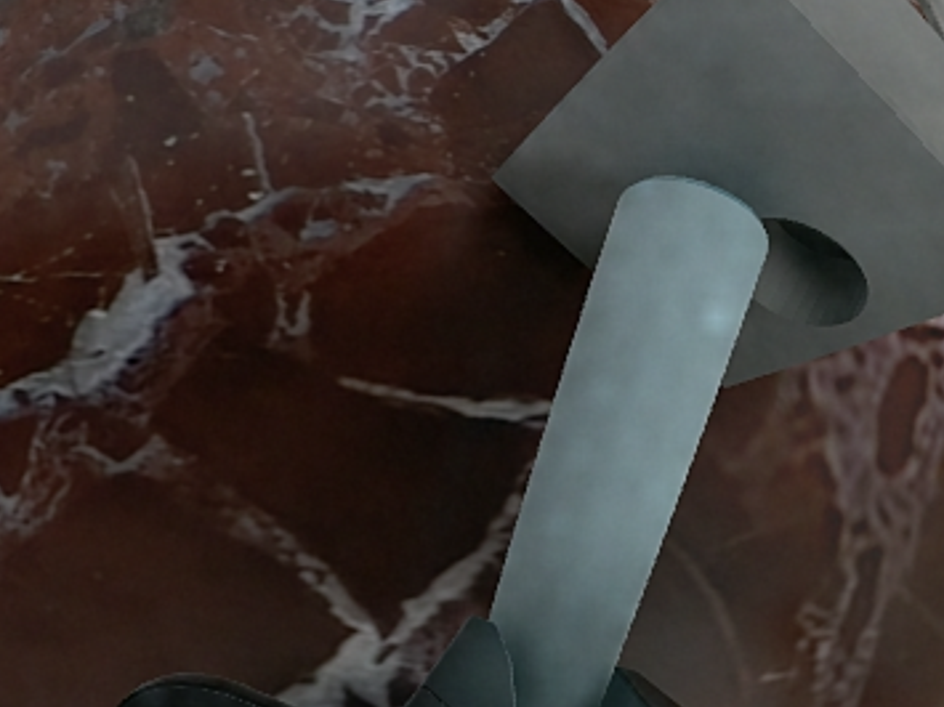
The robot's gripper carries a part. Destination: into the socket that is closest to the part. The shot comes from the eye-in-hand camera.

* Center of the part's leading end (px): [697, 213]
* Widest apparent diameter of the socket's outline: 152 px
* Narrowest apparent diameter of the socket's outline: 93 px
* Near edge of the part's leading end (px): [715, 178]
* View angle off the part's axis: 59.2°
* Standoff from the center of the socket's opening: 4 mm
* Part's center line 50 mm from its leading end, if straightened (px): [547, 437]
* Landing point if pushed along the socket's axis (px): [707, 198]
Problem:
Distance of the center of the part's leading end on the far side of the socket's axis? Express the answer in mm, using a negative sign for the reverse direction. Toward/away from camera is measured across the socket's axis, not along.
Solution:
-6
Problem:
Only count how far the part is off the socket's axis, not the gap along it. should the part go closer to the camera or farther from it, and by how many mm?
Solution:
farther from the camera, 6 mm
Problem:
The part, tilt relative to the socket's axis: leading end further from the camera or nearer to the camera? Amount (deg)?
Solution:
Nearer, 7.3°
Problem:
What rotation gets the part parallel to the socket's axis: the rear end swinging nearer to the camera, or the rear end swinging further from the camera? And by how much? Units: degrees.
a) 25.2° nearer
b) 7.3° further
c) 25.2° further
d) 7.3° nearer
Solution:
d
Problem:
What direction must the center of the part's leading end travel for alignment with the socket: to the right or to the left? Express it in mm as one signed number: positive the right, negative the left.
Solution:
21
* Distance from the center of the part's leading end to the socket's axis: 22 mm
